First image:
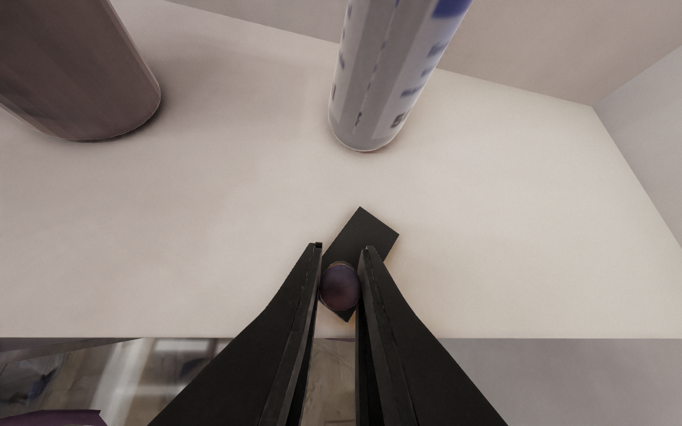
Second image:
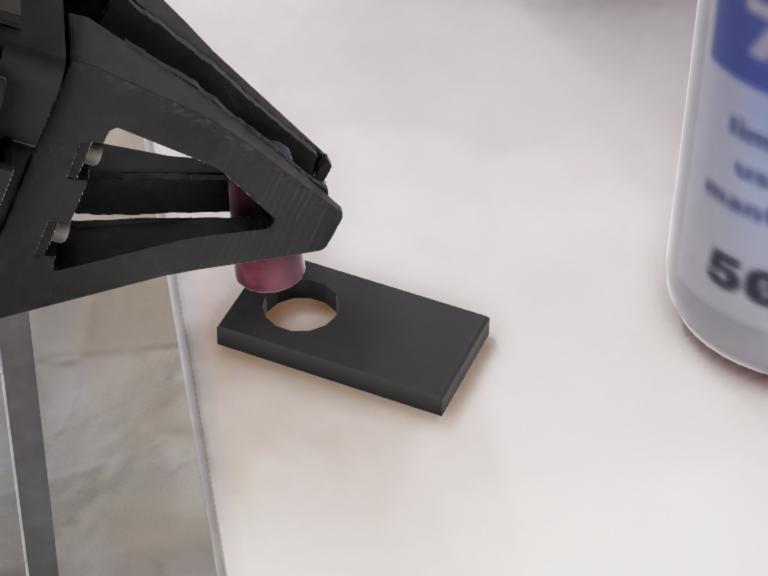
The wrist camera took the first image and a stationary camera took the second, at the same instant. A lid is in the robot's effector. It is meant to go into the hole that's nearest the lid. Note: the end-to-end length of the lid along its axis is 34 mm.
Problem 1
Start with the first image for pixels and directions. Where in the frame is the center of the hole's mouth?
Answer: (341, 278)
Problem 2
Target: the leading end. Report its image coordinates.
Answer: (336, 290)
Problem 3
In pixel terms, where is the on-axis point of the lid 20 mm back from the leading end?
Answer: (338, 288)
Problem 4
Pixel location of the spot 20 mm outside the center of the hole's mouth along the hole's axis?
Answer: (350, 272)
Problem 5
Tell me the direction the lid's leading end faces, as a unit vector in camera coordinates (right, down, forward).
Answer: [-0.06, 0.37, 0.93]
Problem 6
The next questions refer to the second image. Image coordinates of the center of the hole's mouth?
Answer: (301, 305)
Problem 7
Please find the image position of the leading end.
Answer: (270, 274)
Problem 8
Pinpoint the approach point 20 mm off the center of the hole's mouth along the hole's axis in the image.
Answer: (300, 242)
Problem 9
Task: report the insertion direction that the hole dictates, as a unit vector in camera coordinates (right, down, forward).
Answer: [-0.02, 0.73, 0.69]
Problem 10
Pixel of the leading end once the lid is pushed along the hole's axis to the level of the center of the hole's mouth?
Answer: (270, 297)
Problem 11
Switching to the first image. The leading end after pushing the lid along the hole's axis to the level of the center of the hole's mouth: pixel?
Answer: (333, 291)
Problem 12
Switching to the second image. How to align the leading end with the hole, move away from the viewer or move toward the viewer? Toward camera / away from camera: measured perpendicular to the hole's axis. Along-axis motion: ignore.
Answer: toward
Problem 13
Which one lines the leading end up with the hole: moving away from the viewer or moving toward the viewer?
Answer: toward
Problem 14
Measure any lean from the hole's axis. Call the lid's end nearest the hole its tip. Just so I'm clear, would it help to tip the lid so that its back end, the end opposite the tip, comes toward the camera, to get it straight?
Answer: Yes
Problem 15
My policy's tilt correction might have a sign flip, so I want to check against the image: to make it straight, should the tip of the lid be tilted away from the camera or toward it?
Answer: The tip should be tilted away from the camera.
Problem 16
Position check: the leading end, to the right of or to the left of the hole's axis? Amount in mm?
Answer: 7.1 mm left
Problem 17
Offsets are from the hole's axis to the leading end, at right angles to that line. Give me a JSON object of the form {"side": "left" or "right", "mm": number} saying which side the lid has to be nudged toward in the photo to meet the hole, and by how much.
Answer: {"side": "right", "mm": 7.1}
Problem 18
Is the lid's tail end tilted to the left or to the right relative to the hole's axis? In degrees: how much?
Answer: 4° left
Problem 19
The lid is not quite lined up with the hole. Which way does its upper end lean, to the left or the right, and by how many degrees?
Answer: To the left, 4°
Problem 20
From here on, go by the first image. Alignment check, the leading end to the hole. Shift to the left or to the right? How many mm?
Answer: 3.9 mm right
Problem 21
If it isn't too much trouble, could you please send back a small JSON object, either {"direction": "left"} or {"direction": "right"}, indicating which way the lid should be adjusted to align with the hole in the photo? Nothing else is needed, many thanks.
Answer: {"direction": "right"}
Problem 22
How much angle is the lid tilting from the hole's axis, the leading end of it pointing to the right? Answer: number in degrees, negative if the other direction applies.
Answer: 8
